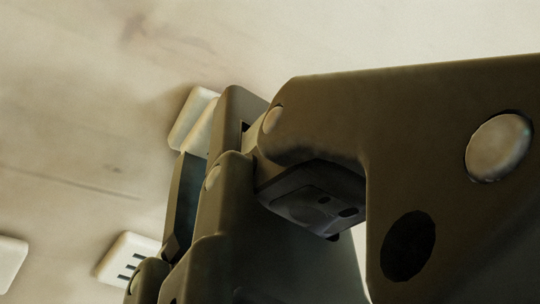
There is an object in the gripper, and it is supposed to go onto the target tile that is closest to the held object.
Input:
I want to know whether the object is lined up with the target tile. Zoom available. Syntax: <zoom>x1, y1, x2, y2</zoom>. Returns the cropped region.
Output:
<zoom>140, 10, 320, 190</zoom>
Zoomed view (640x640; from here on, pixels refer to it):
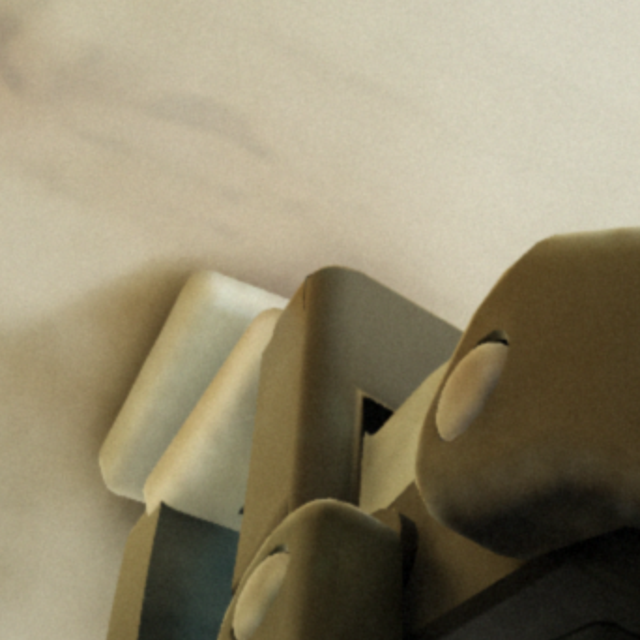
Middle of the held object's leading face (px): (309, 440)
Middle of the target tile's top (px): (260, 431)
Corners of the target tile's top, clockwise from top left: (204, 287), (422, 368), (311, 559), (97, 494)
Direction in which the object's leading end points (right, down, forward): [-0.24, -0.64, 0.73]
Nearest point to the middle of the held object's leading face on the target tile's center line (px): (280, 482)
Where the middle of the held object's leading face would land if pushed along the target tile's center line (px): (288, 390)
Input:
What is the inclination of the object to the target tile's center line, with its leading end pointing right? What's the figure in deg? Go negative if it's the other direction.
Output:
4
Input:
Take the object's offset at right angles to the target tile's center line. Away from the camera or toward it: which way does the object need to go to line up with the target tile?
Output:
away
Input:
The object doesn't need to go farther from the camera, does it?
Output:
Yes, it does.
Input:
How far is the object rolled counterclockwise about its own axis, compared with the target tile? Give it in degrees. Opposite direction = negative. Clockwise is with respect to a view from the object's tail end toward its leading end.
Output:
-3
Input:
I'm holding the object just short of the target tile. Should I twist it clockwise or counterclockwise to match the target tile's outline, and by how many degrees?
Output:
Counterclockwise, 3 degrees.
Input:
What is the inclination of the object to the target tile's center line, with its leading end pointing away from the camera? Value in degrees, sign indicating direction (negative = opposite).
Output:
-6
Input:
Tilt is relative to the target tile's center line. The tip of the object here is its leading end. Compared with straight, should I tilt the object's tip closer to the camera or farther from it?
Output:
Farther from the camera.
